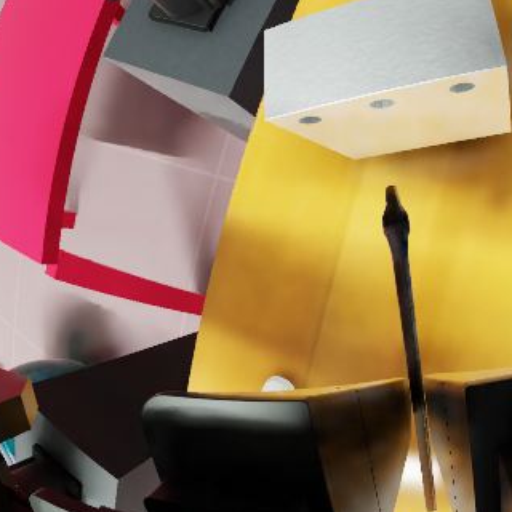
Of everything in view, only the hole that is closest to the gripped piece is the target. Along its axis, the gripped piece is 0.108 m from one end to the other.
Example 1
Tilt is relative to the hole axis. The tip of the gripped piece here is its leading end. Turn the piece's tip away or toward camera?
toward
